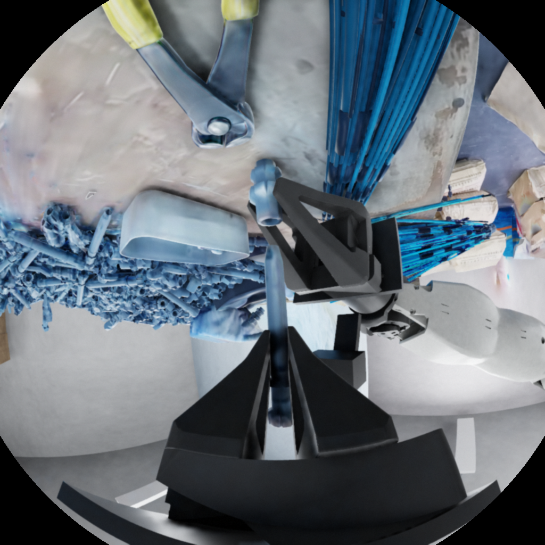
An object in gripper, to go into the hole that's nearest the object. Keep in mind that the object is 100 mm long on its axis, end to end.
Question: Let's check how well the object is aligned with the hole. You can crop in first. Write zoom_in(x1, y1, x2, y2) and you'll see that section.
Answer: zoom_in(220, 210, 350, 340)
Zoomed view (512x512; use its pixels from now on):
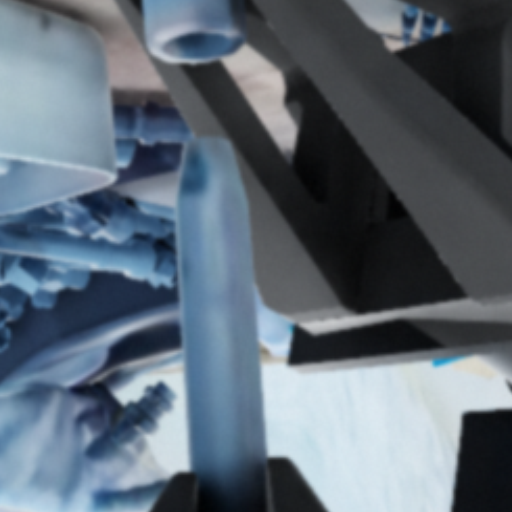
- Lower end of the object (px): x=206, y=144
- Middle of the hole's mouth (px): x=197, y=45
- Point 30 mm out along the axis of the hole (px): x=216, y=244
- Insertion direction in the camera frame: [-0.09, -0.98, 0.15]
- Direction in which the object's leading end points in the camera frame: [-0.07, -0.97, 0.21]
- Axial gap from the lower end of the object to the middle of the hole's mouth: 15.5 mm
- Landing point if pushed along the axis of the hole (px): x=197, y=44
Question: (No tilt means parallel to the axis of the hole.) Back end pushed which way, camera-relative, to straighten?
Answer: Away from the camera.
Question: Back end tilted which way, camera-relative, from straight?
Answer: Toward the camera.
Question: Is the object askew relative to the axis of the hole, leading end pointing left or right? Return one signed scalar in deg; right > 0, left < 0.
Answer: 1
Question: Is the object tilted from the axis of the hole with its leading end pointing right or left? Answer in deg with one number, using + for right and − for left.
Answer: 1
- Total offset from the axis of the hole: 0.5 mm
